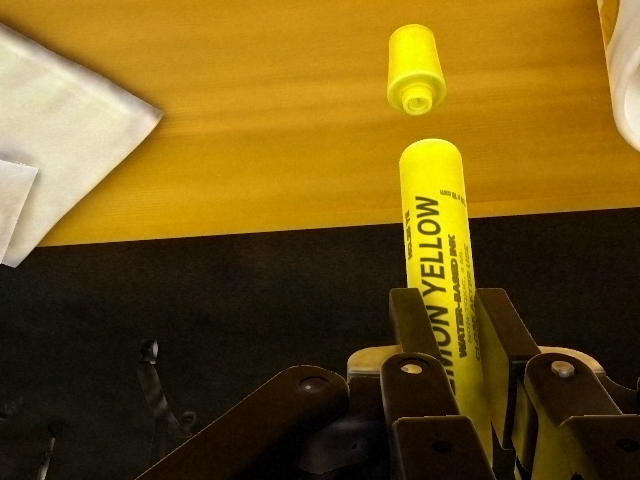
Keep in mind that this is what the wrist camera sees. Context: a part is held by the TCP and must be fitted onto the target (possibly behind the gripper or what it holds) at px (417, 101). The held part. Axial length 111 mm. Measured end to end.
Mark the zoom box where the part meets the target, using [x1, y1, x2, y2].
[370, 90, 550, 270]
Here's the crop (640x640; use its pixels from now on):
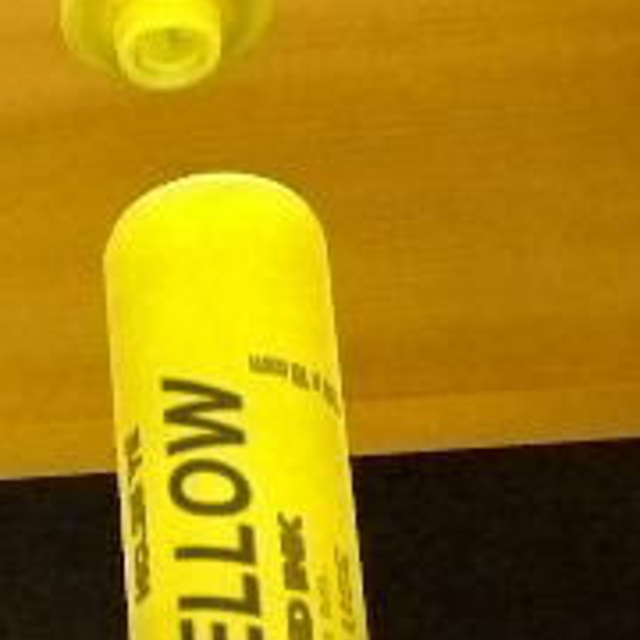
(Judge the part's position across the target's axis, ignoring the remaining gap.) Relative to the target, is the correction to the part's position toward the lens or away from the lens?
Toward the lens
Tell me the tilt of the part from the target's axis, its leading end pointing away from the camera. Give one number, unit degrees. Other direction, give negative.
0
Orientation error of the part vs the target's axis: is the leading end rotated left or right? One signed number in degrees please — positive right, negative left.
+1
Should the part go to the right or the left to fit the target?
It should go to the left.
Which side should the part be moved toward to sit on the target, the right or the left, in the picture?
left
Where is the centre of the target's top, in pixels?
(168, 42)
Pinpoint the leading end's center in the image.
(212, 241)
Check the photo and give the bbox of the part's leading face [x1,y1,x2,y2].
[104, 166, 322, 310]
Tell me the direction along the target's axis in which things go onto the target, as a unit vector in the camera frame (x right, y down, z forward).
[0.01, -0.82, 0.57]
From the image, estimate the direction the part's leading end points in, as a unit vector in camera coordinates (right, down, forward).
[0.02, -0.83, 0.56]
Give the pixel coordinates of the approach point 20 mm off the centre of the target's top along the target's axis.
(185, 213)
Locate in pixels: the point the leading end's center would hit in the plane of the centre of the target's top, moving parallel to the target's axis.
(194, 60)
